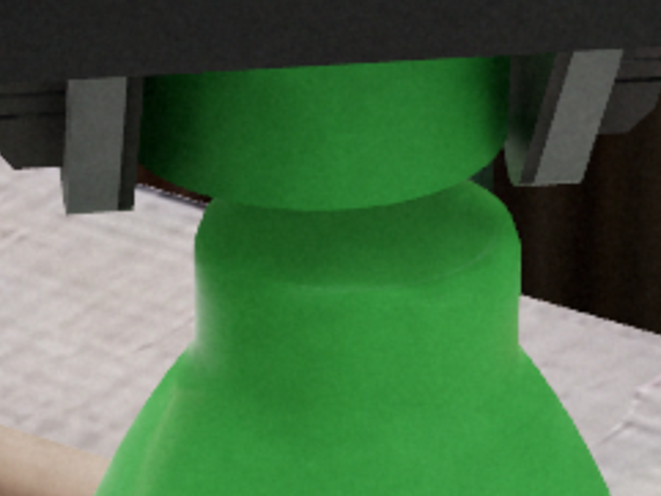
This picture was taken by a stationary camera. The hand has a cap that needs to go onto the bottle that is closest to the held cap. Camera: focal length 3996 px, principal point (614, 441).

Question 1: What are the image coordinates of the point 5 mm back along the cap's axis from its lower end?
(313, 76)

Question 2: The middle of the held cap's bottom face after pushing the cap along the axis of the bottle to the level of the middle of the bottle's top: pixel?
(312, 220)

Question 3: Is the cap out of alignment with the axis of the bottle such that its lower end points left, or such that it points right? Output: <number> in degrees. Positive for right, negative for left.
0

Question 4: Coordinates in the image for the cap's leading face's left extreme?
(116, 118)

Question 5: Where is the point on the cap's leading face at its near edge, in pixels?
(311, 210)

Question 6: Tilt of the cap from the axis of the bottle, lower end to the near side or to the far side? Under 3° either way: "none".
none

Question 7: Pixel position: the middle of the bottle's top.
(358, 224)

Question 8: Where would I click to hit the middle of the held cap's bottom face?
(313, 120)

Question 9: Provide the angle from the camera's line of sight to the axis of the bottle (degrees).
64°

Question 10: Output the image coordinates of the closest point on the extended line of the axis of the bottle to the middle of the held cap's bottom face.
(359, 125)

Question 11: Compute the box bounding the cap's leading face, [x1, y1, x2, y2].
[117, 39, 507, 209]

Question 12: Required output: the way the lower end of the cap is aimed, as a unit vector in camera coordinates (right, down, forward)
[-0.04, 0.86, 0.51]

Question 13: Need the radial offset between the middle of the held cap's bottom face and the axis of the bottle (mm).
4.8 mm
